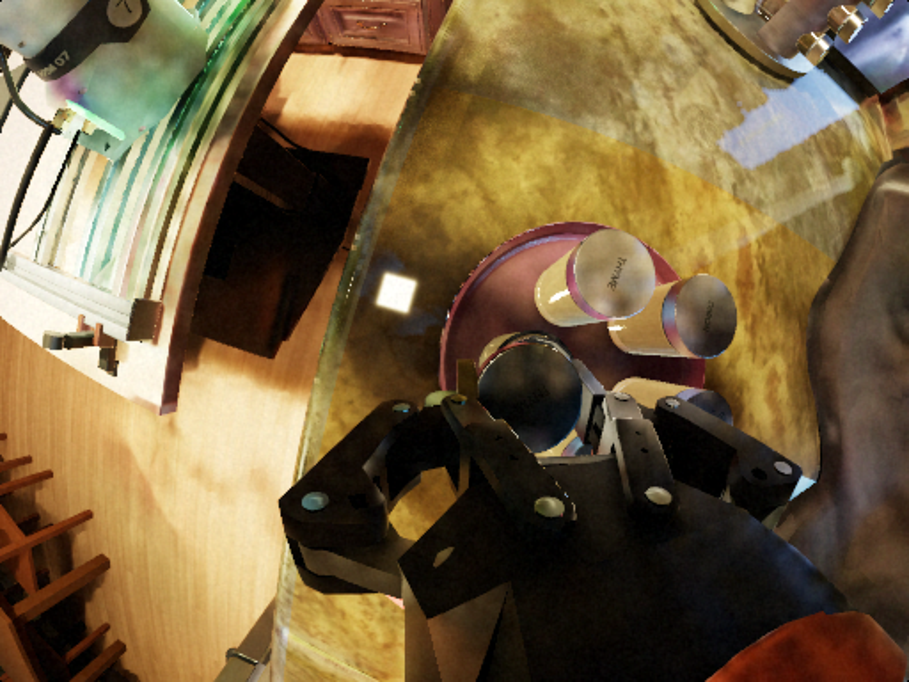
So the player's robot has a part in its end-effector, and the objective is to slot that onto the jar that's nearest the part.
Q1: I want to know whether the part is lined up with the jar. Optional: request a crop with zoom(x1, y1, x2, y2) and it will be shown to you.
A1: zoom(390, 280, 610, 500)
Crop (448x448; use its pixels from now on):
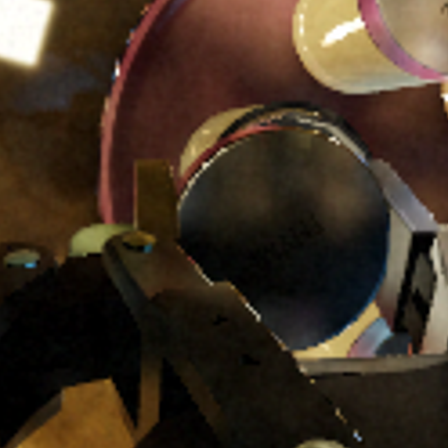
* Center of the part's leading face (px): (271, 233)
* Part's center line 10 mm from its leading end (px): (280, 241)
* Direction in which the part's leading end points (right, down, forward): [-0.01, -0.01, 1.00]
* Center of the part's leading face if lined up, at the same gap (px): (316, 204)
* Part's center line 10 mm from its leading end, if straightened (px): (280, 240)
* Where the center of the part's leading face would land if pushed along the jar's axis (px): (259, 224)
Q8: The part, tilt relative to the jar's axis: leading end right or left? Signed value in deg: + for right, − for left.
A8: 0
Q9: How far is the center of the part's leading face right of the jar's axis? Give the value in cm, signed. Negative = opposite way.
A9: -0.93
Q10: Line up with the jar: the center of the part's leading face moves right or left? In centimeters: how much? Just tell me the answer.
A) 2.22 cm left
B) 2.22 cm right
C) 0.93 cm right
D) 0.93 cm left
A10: C
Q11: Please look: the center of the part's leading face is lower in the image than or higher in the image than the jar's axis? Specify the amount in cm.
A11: 0.59 cm lower
